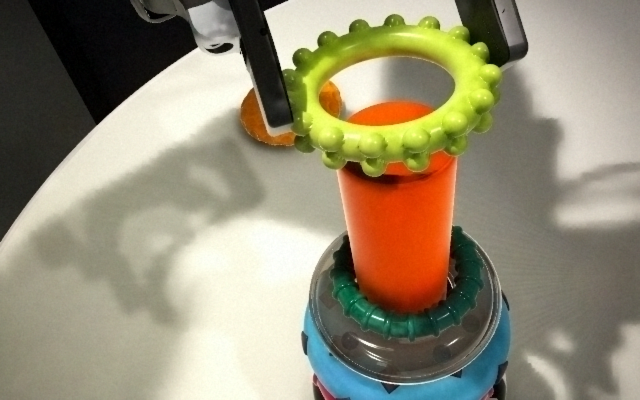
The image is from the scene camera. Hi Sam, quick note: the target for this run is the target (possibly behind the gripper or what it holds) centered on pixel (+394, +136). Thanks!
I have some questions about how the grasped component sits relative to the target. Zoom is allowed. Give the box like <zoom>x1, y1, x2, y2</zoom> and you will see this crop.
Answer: <zoom>210, 0, 570, 360</zoom>
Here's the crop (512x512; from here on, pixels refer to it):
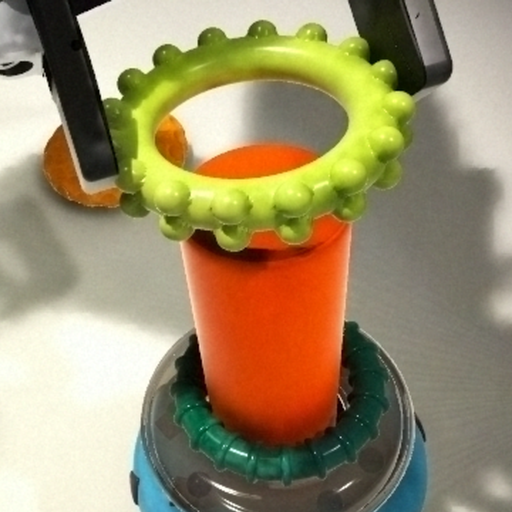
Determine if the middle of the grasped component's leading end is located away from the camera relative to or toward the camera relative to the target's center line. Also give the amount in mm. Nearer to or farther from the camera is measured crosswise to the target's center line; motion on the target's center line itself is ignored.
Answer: 4 mm away
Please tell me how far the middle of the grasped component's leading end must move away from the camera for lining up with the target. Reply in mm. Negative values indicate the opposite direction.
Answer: -4
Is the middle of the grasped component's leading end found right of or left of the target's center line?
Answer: left
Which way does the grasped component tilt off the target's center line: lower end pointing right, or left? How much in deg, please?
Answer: 1° right
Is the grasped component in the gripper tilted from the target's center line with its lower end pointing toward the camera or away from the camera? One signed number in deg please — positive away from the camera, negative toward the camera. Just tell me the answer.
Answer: -2
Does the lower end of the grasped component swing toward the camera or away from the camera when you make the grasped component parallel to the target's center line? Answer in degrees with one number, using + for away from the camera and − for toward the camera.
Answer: 2
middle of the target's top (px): [262, 193]
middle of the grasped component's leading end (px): [251, 152]
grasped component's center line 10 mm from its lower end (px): [248, 115]
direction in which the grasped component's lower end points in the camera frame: [0.15, 0.69, 0.71]
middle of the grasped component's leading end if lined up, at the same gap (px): [260, 164]
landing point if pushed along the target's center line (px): [253, 180]
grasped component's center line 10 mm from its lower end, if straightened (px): [249, 115]
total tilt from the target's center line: 2°
